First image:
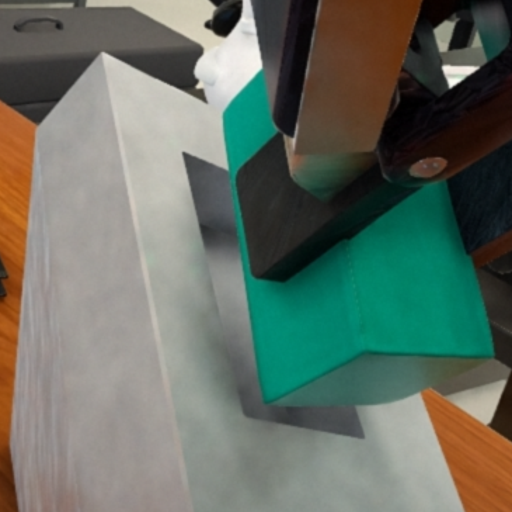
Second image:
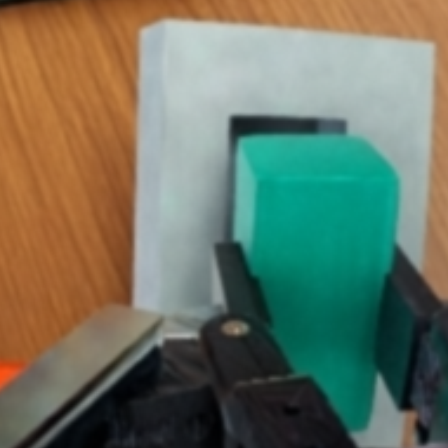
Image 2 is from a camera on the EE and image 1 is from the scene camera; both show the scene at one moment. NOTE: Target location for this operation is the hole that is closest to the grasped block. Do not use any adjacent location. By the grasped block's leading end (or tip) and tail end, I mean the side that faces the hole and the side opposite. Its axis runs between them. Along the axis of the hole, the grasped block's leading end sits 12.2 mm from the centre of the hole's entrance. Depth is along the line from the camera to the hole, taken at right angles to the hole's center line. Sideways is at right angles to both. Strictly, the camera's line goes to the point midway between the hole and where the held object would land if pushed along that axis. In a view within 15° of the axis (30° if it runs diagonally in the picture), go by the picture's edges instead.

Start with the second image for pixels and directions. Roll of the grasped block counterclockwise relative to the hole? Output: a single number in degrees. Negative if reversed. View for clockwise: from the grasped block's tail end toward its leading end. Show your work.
Across its leading end, its midline runs from (231, 259) to (352, 256)
Matched to the hole, that would run from (231, 255) to (351, 260)
So it's rolled about 4° counterclockwise
=> 4
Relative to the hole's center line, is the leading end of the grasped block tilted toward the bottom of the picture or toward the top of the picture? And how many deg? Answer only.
up, 17 deg
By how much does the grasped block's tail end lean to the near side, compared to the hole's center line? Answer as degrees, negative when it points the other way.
6
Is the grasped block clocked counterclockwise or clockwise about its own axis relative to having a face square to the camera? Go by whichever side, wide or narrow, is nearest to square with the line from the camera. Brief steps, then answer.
Across its leading end, its midline runs from (231, 259) to (352, 256)
Square to the camera, that would run from (236, 281) to (349, 233)
So it's rolled about 24° clockwise
=> clockwise
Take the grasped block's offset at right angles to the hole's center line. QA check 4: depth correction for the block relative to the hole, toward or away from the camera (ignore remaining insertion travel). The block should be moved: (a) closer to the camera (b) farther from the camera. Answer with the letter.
b
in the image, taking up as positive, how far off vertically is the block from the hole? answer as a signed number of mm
-2.2 mm
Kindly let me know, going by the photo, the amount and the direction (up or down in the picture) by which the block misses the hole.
Down, 2.2 mm
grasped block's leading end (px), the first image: (301, 255)
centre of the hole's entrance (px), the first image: (268, 288)
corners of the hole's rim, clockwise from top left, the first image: (179, 149), (287, 196), (366, 439), (244, 416)
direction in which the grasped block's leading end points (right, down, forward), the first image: [-0.55, 0.41, 0.72]
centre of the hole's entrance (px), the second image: (283, 243)
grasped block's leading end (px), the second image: (292, 257)
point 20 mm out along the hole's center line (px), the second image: (318, 259)
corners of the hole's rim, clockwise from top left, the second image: (227, 114), (347, 119), (331, 359), (216, 368)
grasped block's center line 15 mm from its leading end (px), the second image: (304, 286)
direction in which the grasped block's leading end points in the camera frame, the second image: [-0.01, -0.37, 0.93]
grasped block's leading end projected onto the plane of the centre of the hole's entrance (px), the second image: (273, 248)
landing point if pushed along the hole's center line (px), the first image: (260, 290)
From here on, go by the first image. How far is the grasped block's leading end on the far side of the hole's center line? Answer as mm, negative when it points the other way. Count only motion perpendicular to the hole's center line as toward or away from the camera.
-2.9
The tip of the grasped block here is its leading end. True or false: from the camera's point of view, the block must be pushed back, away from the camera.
True
